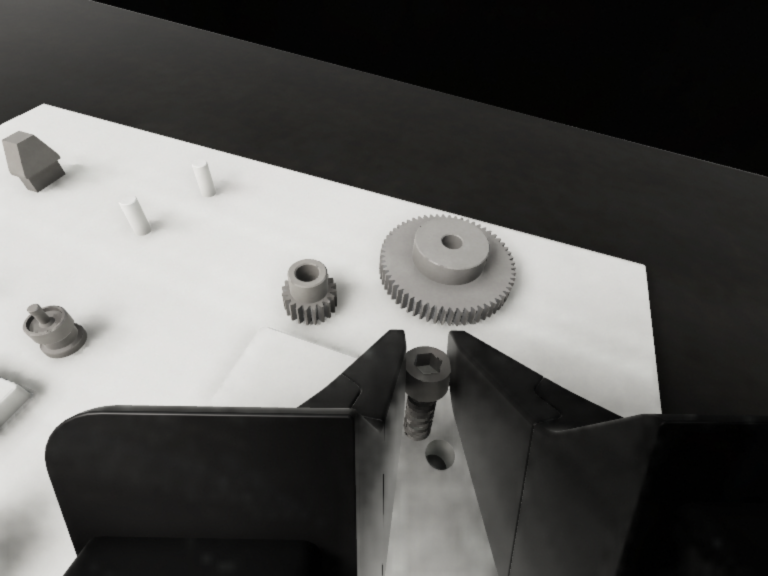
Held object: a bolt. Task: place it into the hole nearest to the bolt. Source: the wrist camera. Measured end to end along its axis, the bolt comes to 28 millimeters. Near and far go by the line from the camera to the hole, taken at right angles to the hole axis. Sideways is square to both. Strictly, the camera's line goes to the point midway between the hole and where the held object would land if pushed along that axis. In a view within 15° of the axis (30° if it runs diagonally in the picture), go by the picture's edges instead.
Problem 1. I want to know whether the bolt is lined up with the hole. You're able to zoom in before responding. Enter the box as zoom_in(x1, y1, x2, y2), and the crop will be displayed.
zoom_in(350, 360, 510, 520)
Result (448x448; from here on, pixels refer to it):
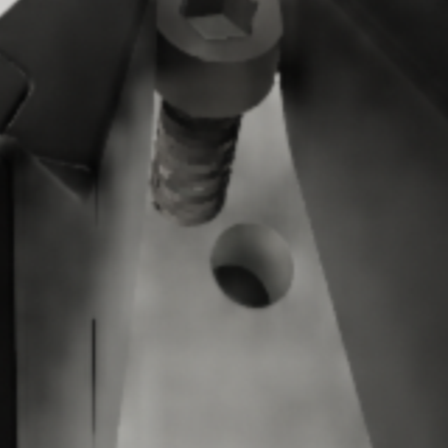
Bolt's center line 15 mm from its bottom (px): [202, 101]
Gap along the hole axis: 9 mm
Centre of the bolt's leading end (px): [187, 192]
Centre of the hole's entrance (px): [252, 263]
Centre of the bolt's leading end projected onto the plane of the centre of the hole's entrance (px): [176, 224]
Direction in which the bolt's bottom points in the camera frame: [-0.05, 0.80, 0.59]
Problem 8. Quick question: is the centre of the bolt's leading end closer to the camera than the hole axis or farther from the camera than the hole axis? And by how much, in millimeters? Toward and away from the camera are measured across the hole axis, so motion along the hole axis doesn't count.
0 mm
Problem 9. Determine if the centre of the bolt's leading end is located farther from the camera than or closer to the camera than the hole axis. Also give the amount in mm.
0 mm
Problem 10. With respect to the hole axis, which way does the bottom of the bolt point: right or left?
Right
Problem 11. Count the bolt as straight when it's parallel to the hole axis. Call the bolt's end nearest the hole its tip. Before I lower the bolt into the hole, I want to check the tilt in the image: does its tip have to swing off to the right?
No
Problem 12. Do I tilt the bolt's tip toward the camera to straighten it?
No.
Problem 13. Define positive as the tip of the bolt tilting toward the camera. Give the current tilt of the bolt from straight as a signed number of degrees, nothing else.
11
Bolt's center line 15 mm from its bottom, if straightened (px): [206, 132]
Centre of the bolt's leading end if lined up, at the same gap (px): [268, 233]
